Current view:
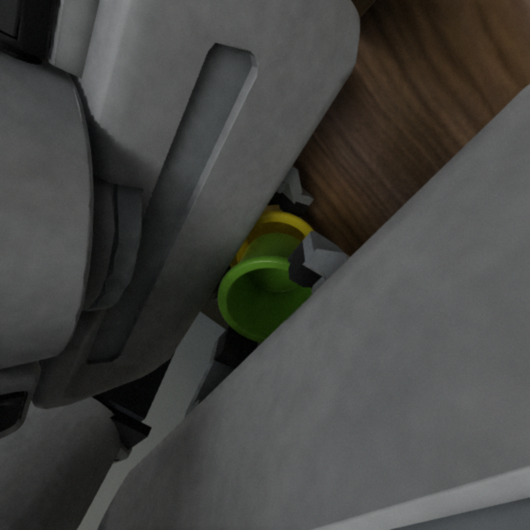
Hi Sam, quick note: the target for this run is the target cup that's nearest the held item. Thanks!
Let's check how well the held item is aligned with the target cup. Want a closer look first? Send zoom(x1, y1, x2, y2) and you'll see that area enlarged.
zoom(210, 190, 360, 340)
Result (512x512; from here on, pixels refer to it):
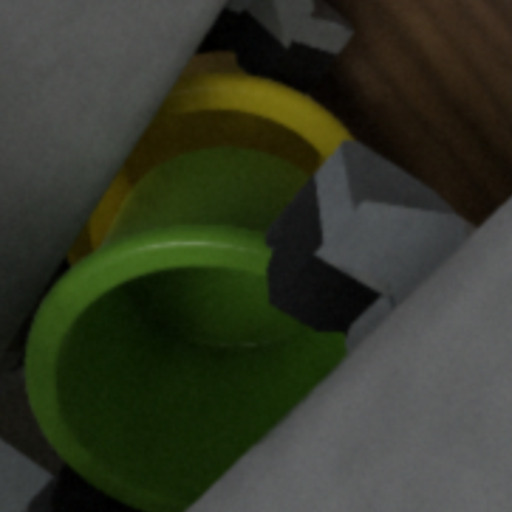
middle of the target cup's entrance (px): [218, 232]
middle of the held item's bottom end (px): [229, 253]
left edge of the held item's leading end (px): [112, 246]
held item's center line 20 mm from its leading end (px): [219, 323]
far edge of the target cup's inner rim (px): [215, 339]
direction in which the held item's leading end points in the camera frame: [0.11, -0.52, 0.84]
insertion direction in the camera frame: [0.05, -0.49, 0.87]
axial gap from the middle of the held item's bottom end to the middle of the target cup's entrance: 5.1 mm
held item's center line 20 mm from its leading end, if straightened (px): [227, 318]
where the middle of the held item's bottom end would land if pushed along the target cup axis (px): [229, 238]
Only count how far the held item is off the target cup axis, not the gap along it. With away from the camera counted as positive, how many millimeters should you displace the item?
-1.1 mm
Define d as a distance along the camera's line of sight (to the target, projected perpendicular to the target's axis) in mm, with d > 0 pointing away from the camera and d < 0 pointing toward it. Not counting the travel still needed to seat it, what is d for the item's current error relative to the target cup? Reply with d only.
1.1
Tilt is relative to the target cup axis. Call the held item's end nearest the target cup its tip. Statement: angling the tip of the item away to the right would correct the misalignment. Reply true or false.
false
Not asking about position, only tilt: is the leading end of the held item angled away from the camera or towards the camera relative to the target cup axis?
towards
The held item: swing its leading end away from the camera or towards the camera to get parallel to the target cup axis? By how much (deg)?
2° away
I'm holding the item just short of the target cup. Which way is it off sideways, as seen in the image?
Right.
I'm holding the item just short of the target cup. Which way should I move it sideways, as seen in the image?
Left.
